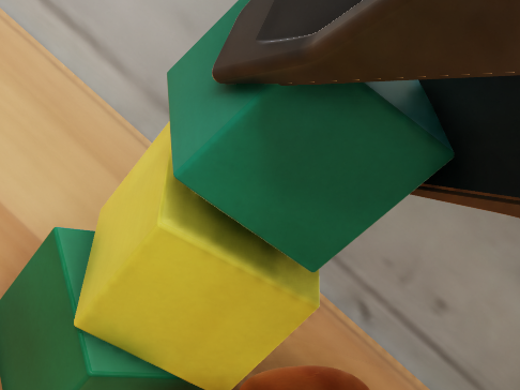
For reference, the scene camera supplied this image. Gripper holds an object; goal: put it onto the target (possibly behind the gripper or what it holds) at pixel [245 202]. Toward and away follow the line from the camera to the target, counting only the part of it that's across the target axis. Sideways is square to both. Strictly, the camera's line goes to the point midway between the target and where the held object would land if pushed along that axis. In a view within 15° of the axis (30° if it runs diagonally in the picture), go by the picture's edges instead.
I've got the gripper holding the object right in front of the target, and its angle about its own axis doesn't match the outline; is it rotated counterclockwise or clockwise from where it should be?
It's rotated 4° counterclockwise from where it should be.
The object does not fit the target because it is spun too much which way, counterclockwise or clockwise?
counterclockwise
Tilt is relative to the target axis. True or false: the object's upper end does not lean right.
false
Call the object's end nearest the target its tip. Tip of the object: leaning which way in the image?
Left
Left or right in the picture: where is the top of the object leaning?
Right
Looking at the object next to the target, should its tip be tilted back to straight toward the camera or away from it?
Its tip should be tilted back away from the camera.
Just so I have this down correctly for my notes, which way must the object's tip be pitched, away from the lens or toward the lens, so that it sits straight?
Away
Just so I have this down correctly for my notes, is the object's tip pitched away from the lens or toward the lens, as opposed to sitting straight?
Toward
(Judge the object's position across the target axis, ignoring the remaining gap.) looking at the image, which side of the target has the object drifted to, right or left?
left
